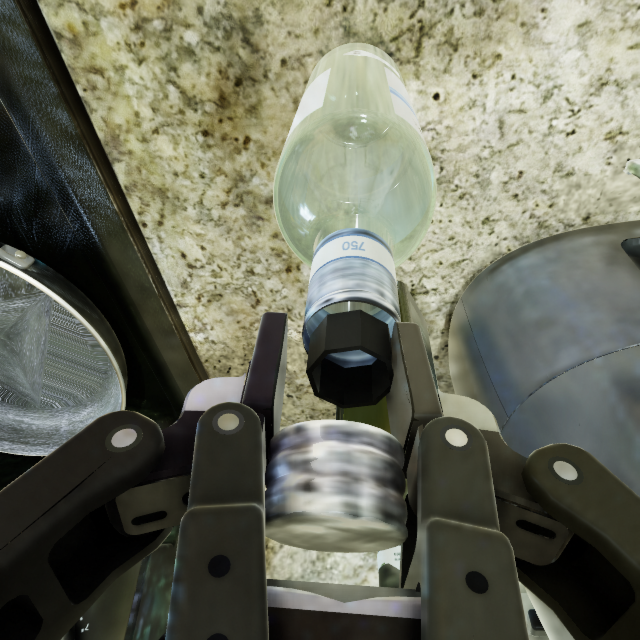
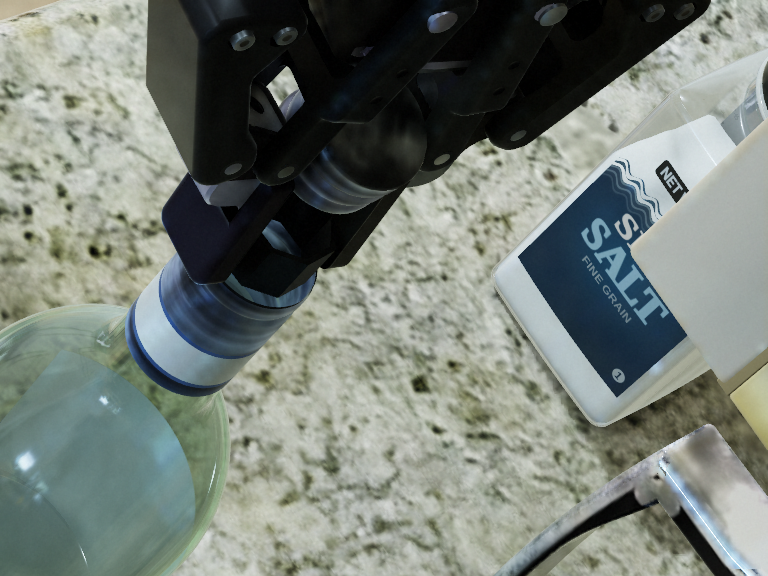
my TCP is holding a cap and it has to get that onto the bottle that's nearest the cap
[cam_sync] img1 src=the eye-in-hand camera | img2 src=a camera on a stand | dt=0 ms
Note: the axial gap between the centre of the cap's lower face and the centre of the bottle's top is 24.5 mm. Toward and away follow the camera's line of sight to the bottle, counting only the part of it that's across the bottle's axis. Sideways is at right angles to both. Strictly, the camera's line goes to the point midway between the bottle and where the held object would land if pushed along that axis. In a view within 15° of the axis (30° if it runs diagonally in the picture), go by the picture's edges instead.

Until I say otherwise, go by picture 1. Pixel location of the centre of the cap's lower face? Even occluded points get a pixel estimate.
(336, 448)
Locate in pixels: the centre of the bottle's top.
(351, 378)
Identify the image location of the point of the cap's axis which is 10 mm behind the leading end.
(334, 494)
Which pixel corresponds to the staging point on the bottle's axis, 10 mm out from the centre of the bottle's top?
(351, 407)
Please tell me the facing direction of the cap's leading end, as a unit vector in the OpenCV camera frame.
[0.06, -0.79, 0.62]
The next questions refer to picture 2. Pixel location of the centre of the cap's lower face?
(326, 151)
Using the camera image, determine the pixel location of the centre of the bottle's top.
(292, 217)
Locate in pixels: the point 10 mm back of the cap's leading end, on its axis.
(351, 136)
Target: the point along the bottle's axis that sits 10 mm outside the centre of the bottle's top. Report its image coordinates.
(312, 194)
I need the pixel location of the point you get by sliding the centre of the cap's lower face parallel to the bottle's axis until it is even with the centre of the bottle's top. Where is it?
(274, 208)
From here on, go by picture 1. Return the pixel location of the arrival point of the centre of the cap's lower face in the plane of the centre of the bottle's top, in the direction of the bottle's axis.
(339, 370)
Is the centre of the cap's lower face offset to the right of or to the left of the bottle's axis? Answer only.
Left
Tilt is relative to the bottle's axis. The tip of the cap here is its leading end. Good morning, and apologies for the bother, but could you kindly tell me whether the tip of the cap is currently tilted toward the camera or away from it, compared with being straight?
Toward
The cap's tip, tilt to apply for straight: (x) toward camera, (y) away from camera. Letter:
y
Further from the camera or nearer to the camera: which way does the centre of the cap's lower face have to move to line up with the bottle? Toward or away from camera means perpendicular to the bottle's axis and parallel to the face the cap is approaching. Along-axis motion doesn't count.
Further
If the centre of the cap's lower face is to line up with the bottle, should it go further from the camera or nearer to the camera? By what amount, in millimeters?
Further, 3 mm
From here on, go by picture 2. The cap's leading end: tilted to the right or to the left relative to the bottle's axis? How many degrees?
Left, 11.6°
